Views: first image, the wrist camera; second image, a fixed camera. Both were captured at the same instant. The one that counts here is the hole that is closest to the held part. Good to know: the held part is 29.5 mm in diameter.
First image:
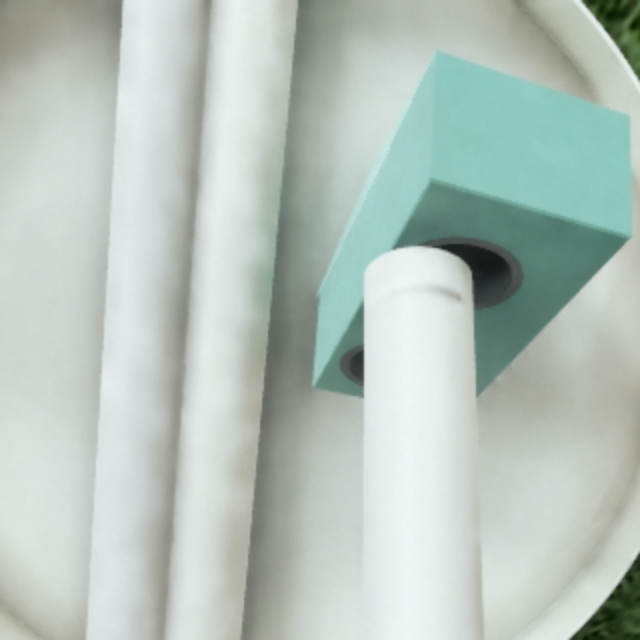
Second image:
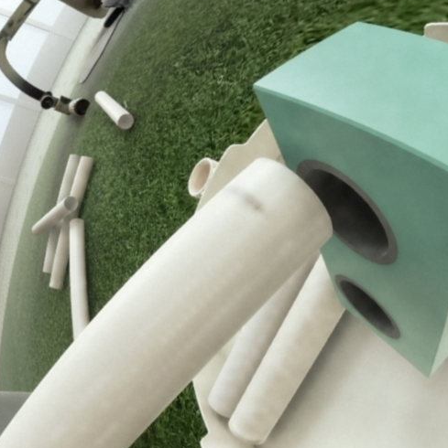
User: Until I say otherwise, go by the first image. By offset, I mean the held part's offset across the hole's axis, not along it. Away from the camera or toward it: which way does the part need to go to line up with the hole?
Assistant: away
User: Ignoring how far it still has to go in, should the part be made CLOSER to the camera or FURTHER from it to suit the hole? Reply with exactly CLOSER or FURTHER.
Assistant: FURTHER
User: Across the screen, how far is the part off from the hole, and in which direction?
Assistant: 11.4 mm to the left
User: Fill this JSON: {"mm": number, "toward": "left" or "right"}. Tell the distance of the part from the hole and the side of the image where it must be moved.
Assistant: {"mm": 11.4, "toward": "right"}
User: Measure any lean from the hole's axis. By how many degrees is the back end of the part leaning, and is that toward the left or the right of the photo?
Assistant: 3°, toward the right.
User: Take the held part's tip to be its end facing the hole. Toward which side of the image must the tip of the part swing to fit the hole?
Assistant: Right
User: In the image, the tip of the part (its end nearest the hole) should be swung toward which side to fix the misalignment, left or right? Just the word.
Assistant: right
